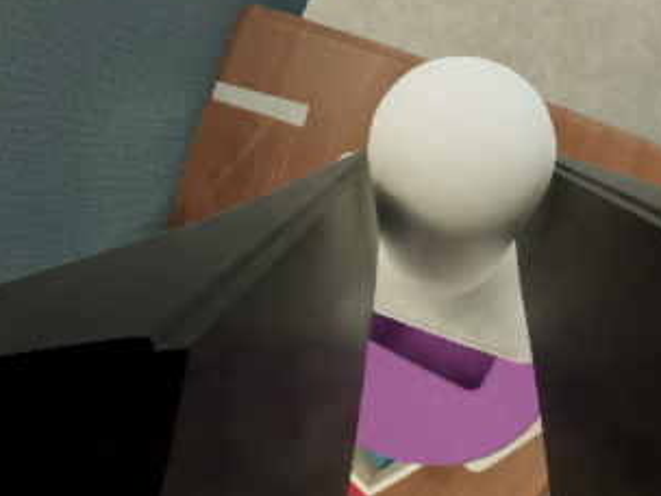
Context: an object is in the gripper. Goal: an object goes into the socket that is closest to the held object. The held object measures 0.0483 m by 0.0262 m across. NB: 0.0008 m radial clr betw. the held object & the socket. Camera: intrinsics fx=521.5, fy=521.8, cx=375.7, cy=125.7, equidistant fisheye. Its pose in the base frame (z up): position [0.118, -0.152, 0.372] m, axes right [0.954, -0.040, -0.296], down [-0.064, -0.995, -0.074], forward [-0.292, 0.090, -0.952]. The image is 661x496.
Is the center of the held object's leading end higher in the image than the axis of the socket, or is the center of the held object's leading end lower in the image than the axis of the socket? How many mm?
13.6 mm lower

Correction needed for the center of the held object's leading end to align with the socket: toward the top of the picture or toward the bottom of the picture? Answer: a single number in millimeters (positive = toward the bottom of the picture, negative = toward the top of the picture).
-13.6

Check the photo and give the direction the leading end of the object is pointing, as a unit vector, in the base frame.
[-0.24, -0.42, -0.88]

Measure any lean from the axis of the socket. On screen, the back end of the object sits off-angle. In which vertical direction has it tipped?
Down

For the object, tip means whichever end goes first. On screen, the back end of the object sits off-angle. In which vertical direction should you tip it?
Up

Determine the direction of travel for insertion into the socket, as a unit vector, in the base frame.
[-0.04, -0.54, -0.84]

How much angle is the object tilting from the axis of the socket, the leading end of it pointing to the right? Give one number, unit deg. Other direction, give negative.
-10.8

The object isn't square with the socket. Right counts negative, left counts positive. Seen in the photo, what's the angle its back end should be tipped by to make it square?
10.8°

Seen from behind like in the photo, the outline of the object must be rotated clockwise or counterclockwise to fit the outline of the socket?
clockwise

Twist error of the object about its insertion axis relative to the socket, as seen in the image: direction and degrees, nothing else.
counterclockwise 8.2°

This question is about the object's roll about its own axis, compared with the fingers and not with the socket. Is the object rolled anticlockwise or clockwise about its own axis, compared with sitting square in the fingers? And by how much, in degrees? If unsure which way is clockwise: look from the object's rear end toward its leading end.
20.7° clockwise

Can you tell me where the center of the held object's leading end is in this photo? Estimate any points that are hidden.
(436, 260)

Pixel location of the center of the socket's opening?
(433, 331)

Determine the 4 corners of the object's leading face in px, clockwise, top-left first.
(345, 159), (575, 239), (536, 369), (288, 276)

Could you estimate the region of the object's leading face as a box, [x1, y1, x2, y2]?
[288, 159, 575, 369]

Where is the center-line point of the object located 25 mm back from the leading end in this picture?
(447, 214)

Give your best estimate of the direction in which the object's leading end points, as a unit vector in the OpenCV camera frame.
[0.04, 0.50, 0.87]

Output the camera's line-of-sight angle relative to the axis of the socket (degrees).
17.1

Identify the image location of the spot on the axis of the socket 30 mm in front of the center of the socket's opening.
(420, 306)

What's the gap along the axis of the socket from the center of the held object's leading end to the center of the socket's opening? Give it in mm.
Can't tell exactly from this far: roughly 91 to 111 mm. A closer look would help.

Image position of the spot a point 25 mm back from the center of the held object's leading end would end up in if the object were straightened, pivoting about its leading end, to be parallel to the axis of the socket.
(412, 193)

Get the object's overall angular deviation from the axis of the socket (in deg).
13.8
